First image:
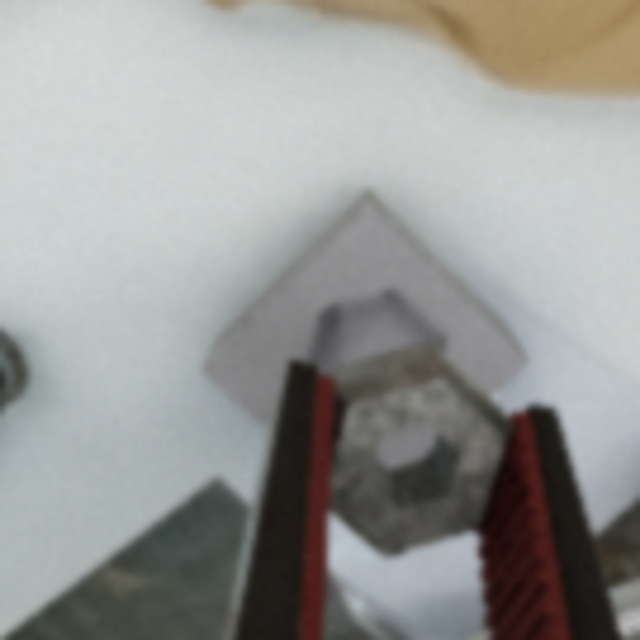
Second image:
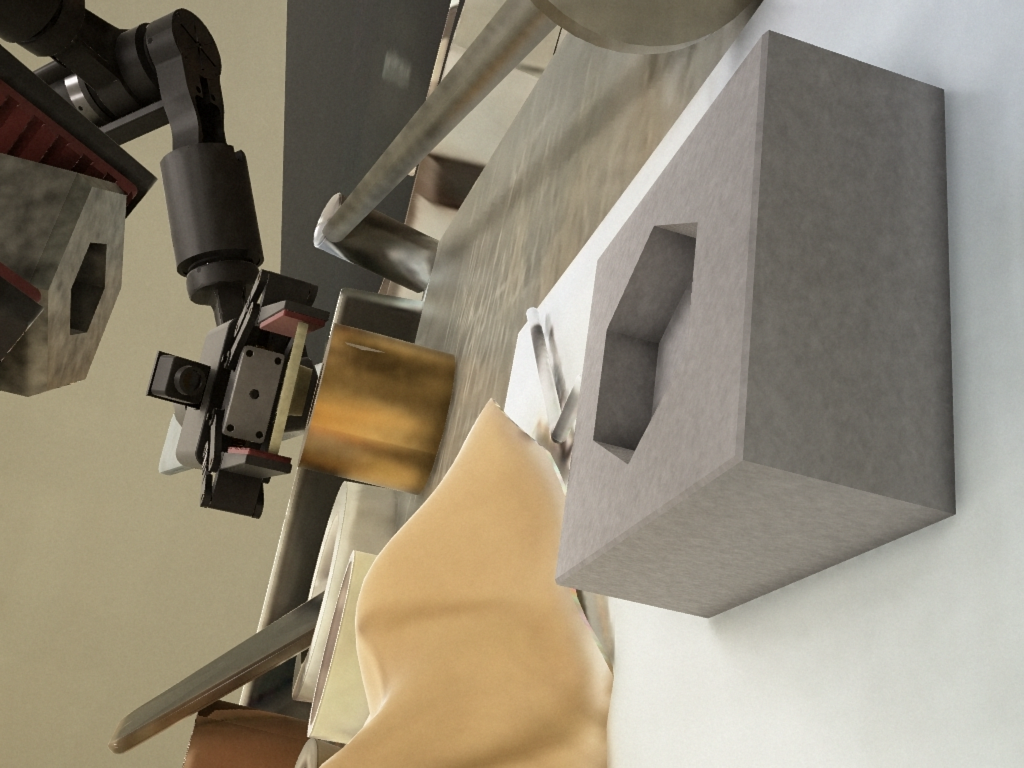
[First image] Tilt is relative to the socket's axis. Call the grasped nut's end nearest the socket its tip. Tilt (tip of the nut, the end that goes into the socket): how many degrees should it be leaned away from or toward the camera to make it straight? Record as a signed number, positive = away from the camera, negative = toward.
-2°

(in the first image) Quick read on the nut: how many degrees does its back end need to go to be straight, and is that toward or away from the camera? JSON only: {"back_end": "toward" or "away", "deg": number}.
{"back_end": "away", "deg": 2}

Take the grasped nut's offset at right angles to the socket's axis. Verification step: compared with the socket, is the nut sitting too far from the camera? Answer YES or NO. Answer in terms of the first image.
NO

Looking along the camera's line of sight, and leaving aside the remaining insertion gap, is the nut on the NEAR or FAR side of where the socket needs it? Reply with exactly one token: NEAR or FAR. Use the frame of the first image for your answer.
NEAR

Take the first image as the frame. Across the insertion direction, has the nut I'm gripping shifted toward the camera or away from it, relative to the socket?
It has shifted toward the camera.

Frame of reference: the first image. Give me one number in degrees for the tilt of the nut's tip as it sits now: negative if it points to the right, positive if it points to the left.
+6°

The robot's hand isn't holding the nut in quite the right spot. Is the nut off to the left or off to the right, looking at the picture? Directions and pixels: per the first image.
It's off to the right.

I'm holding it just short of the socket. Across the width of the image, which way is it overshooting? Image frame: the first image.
To the right.

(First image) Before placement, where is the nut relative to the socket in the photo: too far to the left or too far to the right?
It's too far to the right.
